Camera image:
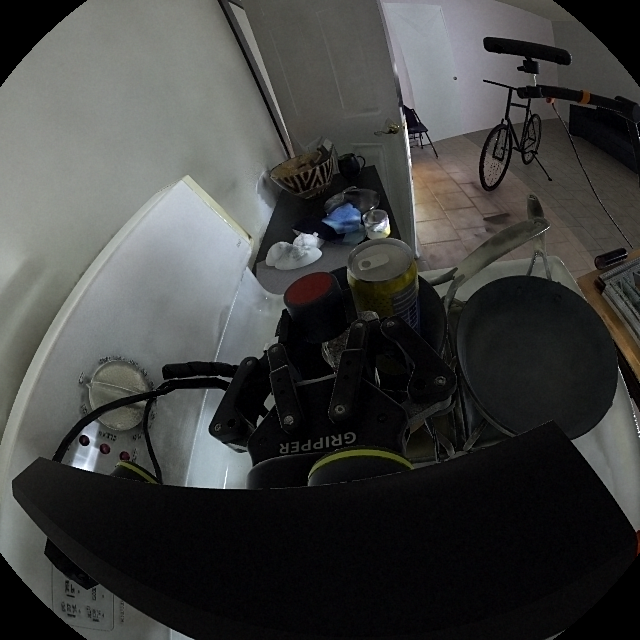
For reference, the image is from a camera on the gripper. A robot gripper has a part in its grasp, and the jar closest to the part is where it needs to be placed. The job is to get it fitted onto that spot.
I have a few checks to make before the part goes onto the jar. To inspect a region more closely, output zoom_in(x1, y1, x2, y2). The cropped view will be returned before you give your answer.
zoom_in(250, 250, 380, 380)
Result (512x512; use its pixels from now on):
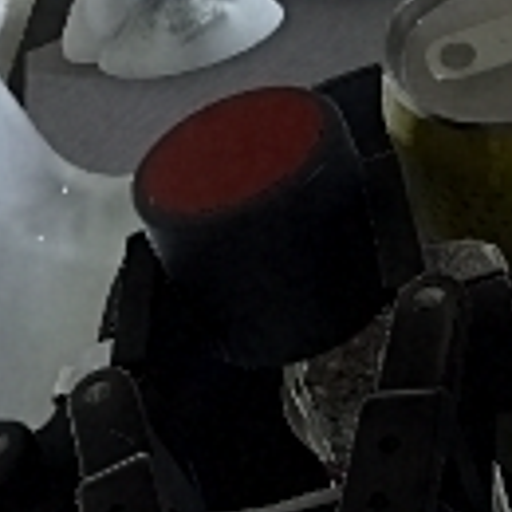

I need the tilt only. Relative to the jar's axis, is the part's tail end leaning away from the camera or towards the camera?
Away

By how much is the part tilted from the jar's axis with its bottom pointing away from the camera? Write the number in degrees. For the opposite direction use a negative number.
-9.9

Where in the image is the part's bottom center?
(295, 283)

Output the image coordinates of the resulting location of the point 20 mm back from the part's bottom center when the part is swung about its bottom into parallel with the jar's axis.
(263, 217)

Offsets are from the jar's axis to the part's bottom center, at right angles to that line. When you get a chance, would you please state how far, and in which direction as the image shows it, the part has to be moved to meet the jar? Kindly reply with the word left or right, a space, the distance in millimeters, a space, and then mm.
right 5.9 mm

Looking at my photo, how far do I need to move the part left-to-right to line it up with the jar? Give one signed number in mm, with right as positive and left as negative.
+5.9 mm

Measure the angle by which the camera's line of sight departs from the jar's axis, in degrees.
37.2

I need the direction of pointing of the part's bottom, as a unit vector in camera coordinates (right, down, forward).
[0.35, 0.71, 0.61]

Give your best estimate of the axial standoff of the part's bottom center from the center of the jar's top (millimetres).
24.1

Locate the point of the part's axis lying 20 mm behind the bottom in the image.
(258, 206)

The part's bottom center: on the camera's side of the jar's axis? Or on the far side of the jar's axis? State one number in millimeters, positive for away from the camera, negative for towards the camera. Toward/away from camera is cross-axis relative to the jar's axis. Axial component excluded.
1.9

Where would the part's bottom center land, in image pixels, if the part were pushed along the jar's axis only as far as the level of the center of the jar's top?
(328, 351)

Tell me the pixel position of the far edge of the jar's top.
(330, 292)

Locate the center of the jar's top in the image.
(356, 346)

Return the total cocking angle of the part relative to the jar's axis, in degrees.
9.9
